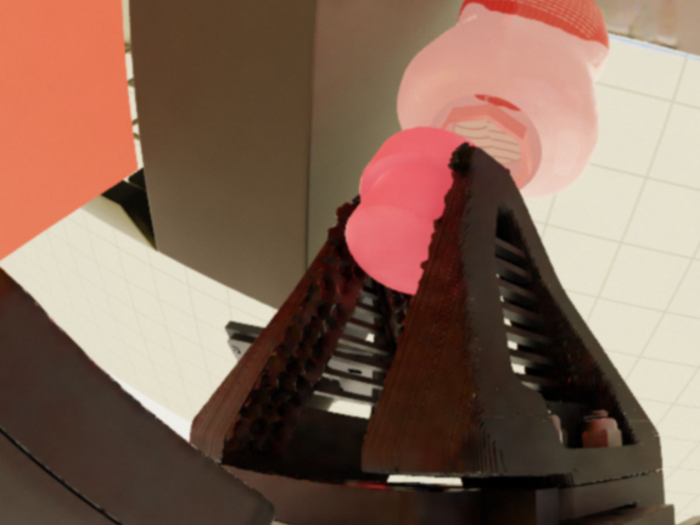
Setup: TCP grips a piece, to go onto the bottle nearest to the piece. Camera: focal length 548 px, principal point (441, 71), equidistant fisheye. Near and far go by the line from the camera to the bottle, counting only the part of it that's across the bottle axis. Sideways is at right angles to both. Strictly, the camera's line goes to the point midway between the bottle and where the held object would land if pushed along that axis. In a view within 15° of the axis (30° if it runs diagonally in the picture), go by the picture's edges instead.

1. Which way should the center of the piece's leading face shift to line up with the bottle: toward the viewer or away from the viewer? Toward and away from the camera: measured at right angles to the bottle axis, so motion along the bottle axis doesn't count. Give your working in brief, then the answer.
Leading end at (437, 187), bottle at (476, 162)
Gap along the axis ≈ 14.5 mm
Pushed straight on, it lands at (451, 161)
Its miss has a component of 9.8 px away from the viewer
Scale that way ≈ 2.99 px/mm
Offset = 9.8 / 2.99 = 3.3 mm
Final answer: Toward
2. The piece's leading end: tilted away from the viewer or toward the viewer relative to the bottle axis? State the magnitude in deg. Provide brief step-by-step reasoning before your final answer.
Leading end at (437, 187)
20 mm back along its center line: (409, 235)
If it were straight, that would be at (413, 230)
The difference has a component of 5.9 px away from the viewer
At about 3.18 px/mm, that's 5.9 / 3.18 = 1.9 mm
Its rear end leans asin(1.9 / 20) = 5° that way, so its leading end points toward the viewer
Final answer: 5 deg toward
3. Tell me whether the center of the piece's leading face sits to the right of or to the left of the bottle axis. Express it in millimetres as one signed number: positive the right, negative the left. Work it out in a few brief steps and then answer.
Leading end at (437, 187), bottle at (476, 162)
Gap along the axis ≈ 14.5 mm
Pushed straight on, it lands at (451, 161)
Its miss has a component of 22.8 px to the left
Scale that way ≈ 3.53 px/mm
Offset = 22.8 / 3.53 = 6.5 mm
Final answer: -6.5
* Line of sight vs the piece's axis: 41 deg
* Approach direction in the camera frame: [0.27, -0.33, 0.90]
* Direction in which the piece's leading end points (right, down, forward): [0.32, -0.40, 0.86]
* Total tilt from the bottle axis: 5 deg
